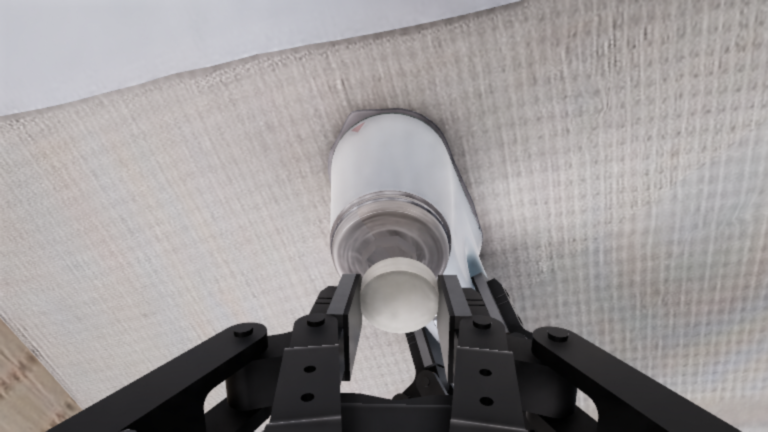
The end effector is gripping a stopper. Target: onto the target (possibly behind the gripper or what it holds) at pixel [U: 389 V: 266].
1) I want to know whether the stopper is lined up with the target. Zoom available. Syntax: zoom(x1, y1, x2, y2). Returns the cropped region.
zoom(330, 200, 450, 320)
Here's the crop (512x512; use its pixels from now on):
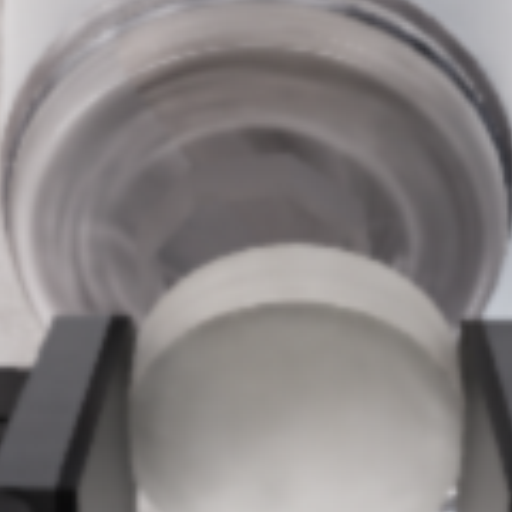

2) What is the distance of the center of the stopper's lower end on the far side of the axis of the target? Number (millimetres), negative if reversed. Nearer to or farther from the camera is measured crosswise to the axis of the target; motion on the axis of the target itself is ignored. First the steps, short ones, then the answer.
Leading end at [295, 382], target at [255, 284]
Gap along the axis ≈ 18.4 mm
Pushed straight on, it lands at [294, 264]
Its miss has a component of 19.8 px closer to the camera
Scale that way ≈ 8.15 px/mm
Offset = 19.8 / 8.15 = 2.4 mm
Final answer: -2.4
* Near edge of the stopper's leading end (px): [298, 244]
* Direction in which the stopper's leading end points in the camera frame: [0.03, -0.48, 0.88]
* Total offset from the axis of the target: 4.6 mm
